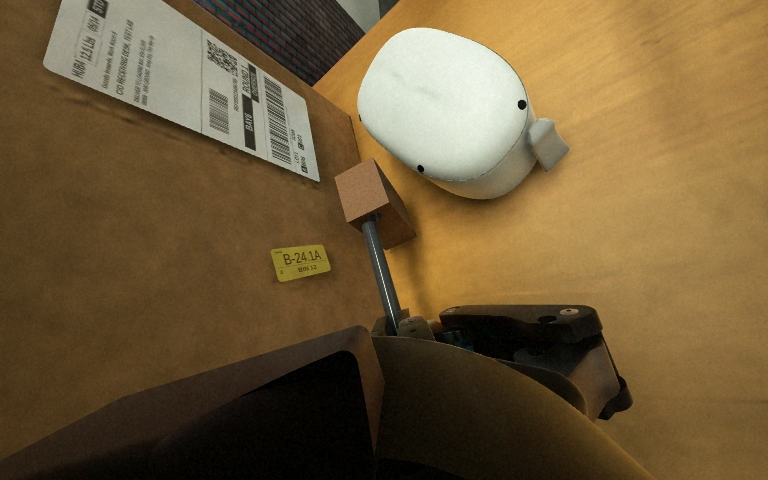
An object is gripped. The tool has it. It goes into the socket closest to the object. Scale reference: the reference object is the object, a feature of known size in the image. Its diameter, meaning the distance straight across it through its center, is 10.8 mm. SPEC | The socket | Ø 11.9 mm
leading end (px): [368, 224]
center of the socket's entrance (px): [374, 217]
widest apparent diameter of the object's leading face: 14 px
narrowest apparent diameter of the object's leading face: 7 px
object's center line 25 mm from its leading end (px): [376, 252]
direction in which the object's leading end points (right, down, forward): [-0.26, -0.85, 0.46]
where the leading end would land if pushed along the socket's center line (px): [367, 221]
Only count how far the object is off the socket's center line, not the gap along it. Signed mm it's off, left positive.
6 mm
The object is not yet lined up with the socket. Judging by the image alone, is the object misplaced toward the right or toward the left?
Toward the left
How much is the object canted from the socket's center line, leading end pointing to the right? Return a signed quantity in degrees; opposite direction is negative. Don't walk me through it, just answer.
+1
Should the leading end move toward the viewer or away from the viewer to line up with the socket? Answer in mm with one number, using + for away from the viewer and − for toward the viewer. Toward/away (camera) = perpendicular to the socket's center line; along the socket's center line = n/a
-2
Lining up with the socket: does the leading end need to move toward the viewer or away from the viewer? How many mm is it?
2 mm toward
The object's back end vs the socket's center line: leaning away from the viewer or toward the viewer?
toward
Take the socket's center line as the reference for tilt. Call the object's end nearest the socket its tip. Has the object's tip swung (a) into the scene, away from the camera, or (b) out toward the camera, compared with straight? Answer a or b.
a
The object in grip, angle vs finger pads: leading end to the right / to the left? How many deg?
0 deg
